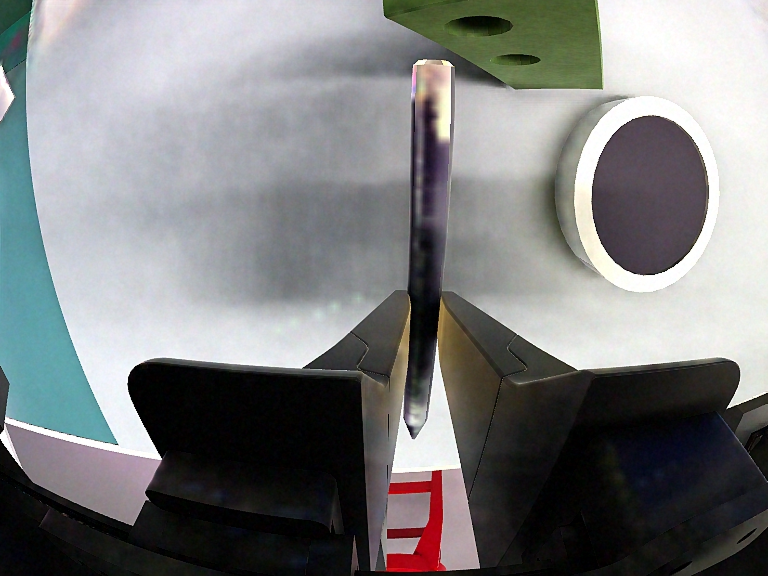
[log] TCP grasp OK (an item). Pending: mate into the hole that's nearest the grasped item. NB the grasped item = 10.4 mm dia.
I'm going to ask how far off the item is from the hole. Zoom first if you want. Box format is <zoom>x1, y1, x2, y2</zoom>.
<zoom>250, 0, 550, 300</zoom>
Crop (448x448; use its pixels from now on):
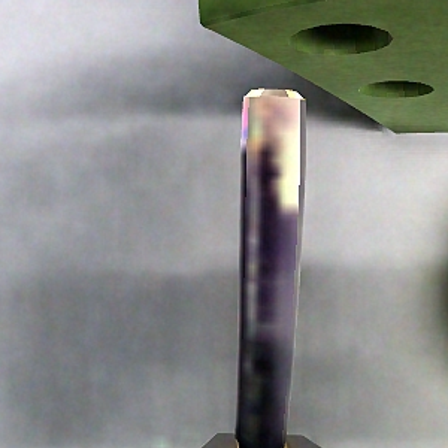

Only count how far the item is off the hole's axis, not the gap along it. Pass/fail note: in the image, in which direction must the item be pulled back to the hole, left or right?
Right

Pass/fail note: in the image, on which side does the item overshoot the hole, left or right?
Left

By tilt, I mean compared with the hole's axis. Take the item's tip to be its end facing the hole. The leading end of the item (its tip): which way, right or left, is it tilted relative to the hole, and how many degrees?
Right, 5.7°

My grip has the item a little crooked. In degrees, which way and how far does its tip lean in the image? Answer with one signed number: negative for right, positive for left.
-5.7°

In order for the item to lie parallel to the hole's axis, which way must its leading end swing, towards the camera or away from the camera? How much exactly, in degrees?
Away, 7.1°

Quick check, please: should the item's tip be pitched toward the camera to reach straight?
No

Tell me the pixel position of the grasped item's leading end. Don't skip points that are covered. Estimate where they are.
x=274, y=91

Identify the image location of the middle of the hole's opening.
x=340, y=40

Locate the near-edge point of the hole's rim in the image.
x=342, y=23

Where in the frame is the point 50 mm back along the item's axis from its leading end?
x=263, y=388

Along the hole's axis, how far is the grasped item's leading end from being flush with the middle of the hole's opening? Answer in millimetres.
8.4 mm

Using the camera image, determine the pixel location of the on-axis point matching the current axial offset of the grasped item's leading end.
x=345, y=89

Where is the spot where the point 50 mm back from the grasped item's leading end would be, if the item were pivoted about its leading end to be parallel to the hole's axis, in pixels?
x=289, y=402

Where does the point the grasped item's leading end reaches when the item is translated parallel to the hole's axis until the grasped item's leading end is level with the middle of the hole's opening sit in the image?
x=270, y=42
